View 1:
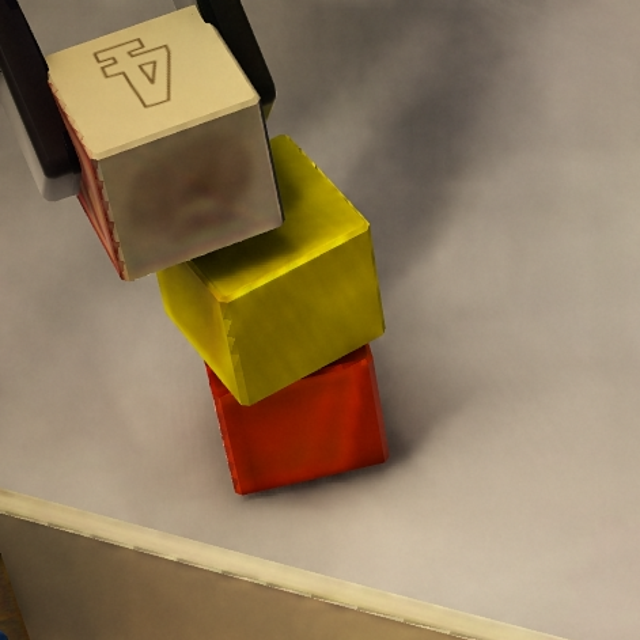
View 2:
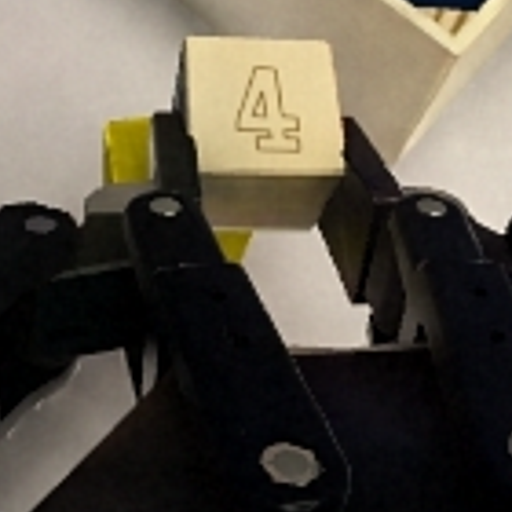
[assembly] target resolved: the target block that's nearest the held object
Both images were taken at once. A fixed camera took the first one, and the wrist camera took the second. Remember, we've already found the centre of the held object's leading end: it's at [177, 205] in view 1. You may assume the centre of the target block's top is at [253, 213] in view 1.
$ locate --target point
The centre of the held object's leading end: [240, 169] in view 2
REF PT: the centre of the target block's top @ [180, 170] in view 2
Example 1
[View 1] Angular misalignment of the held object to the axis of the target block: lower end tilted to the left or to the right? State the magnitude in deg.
right, 0.5°
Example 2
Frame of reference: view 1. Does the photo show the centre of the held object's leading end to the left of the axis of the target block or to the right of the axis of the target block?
left
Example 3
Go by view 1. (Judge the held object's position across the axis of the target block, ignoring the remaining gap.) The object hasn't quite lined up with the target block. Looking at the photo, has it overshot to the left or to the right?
It has overshot to the left.
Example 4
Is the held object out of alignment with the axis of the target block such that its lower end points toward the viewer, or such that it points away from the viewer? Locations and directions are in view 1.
toward
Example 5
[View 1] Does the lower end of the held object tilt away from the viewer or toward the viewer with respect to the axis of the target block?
toward
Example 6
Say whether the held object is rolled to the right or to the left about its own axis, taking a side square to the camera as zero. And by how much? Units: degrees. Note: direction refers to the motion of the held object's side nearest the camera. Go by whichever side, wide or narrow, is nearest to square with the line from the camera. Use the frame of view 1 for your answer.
right, 11.2°
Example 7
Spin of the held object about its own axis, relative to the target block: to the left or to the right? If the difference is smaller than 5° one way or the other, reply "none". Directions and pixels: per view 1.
left
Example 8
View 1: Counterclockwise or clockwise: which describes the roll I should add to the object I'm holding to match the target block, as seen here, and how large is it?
Counterclockwise, 8.6°.
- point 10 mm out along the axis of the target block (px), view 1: [245, 171]
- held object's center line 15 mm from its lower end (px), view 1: [161, 139]
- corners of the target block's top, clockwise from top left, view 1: [135, 201], [284, 128], [374, 224], [221, 302]
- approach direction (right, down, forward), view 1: [0.08, 0.68, 0.73]
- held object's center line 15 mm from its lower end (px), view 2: [252, 136]
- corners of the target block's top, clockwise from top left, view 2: [103, 119], [232, 105], [261, 223], [123, 241]
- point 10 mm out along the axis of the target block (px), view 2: [185, 147]
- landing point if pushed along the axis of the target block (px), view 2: [236, 181]
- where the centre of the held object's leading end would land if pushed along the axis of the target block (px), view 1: [182, 228]
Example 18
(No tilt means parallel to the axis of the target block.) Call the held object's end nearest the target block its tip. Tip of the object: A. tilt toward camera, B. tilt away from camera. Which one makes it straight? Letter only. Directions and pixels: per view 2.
A
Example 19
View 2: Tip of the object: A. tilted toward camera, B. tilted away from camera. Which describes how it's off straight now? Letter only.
B
